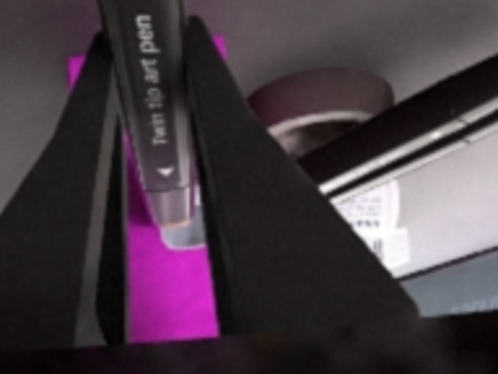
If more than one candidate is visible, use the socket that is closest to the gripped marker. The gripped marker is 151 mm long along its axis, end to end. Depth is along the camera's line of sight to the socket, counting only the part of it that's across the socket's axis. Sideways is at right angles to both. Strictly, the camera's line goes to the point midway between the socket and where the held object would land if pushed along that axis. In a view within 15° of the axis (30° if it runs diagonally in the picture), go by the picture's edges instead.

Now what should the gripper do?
Tilt the gripped marker's tail end 6° left and 4° to the near side, pivoting on its leading end. Move the gripped marker 4.0 mm right and 3.0 mm to the near side. Then guide it straight in.

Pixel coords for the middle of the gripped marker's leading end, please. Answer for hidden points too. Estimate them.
(172, 210)

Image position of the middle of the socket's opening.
(190, 217)

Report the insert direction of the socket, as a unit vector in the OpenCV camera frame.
[0.14, 0.24, 0.96]

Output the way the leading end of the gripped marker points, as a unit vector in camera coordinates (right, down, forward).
[0.07, 0.34, 0.94]

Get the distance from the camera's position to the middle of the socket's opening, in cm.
21.0 cm

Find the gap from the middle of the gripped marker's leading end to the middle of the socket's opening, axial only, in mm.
2.5 mm

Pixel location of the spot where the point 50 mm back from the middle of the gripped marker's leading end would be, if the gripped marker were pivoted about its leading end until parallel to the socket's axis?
(142, 143)

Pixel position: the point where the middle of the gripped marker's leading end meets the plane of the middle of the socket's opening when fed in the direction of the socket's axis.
(173, 212)
